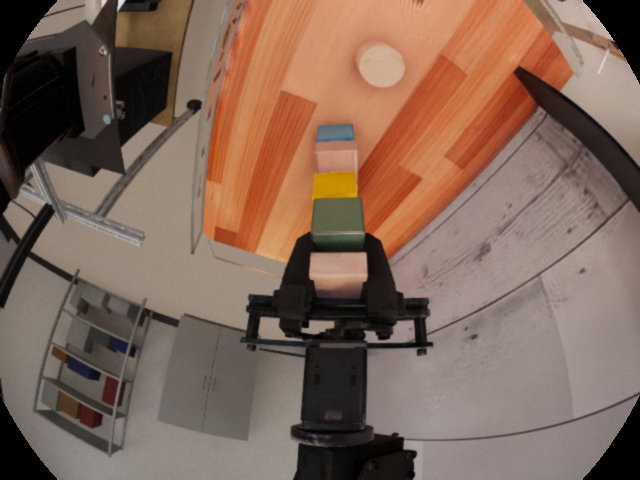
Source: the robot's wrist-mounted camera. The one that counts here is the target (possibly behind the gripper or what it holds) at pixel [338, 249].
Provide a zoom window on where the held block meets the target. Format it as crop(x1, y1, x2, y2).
crop(290, 210, 390, 310)
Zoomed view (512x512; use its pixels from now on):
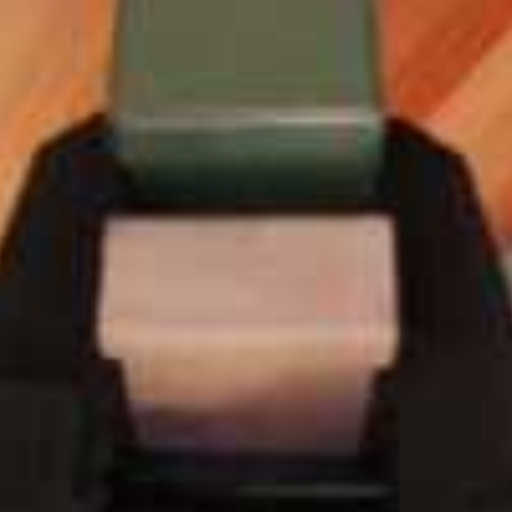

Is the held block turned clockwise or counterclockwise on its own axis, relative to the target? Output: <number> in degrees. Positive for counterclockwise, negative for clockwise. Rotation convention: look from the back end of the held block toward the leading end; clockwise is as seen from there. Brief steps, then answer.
Across its leading end, its midline runs from (119, 285) to (383, 286)
Matched to the target, that would run from (120, 286) to (383, 284)
So it's rolled about 1° clockwise
=> -1

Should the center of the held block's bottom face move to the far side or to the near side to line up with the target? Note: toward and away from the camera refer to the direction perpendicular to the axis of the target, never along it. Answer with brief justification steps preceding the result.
Leading end at (251, 286), target at (249, 201)
Gap along the axis ≈ 8.5 mm
Pushed straight on, it lands at (252, 225)
Its miss has a component of 24.0 px to the far side
Scale that way ≈ 5.11 px/mm
Offset = 24.0 / 5.11 = 4.7 mm
=> near side

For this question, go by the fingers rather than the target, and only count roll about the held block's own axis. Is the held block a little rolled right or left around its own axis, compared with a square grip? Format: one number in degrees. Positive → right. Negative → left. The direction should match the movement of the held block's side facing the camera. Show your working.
Across its leading end, its midline runs from (119, 285) to (383, 286)
Square in the fingers, that would run from (119, 283) to (383, 287)
So it's rolled about 2° left
=> -2

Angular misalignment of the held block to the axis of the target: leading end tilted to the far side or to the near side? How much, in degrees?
near side, 1°
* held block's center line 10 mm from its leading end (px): (249, 364)
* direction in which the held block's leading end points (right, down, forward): [0.06, -0.79, 0.60]
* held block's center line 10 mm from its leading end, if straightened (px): (250, 363)
